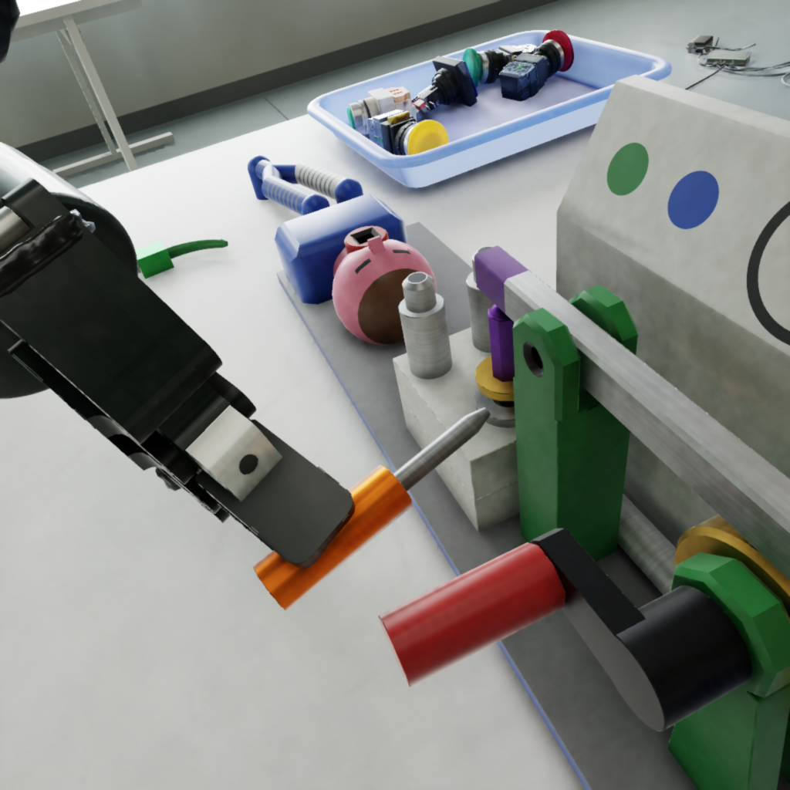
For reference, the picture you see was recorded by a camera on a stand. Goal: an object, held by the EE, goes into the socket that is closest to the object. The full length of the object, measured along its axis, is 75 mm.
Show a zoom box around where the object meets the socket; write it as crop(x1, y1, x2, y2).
crop(370, 290, 580, 500)
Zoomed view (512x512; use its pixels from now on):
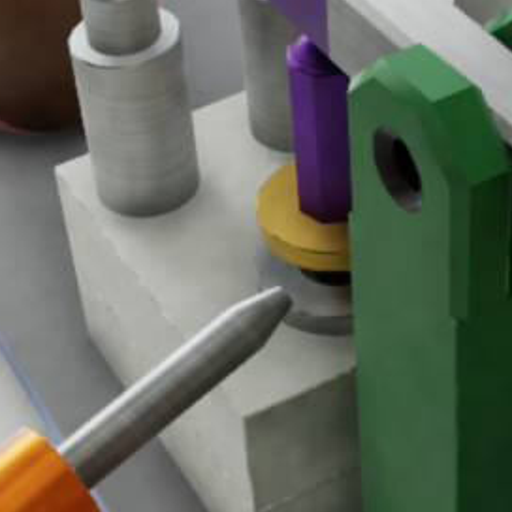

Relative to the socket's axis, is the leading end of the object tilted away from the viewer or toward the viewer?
away

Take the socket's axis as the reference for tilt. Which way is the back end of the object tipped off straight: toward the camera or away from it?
The back end is tipped toward the camera.

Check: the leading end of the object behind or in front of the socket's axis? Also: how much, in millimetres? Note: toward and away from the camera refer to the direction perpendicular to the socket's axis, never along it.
6 mm behind

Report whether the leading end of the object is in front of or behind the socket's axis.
behind

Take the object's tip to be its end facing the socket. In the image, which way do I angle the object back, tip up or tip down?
Tip down

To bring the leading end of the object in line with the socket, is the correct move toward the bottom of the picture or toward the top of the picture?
up

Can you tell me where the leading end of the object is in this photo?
(284, 296)

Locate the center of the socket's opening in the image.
(397, 169)

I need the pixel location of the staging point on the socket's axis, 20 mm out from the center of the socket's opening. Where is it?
(242, 233)

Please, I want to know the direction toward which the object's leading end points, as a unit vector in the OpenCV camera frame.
[0.77, -0.59, 0.25]

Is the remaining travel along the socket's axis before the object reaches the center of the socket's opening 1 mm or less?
no

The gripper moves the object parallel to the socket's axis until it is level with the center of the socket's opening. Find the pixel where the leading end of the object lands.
(407, 243)

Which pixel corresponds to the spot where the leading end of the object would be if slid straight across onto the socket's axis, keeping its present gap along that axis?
(269, 222)

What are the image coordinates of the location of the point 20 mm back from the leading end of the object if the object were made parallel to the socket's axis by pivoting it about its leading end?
(128, 362)

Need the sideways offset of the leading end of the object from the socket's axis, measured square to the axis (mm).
10
